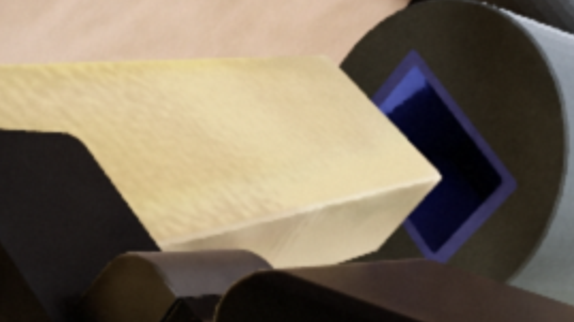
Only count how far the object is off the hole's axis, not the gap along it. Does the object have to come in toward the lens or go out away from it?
out
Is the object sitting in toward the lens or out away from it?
in
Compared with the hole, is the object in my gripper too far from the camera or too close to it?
It's too close to the camera.
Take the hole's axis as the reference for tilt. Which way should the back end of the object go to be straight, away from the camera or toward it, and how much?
Away from the camera, 14.0 degrees.
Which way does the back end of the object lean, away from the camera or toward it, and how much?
Toward the camera, 14.0 degrees.
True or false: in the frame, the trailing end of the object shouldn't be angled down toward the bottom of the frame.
True
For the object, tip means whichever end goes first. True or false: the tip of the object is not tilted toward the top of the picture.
False
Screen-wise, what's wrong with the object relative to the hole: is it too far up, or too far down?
It's too far down on the screen.
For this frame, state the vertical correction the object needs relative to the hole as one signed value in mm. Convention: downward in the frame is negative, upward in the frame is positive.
+2 mm
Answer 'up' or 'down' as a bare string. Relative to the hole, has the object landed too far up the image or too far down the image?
down
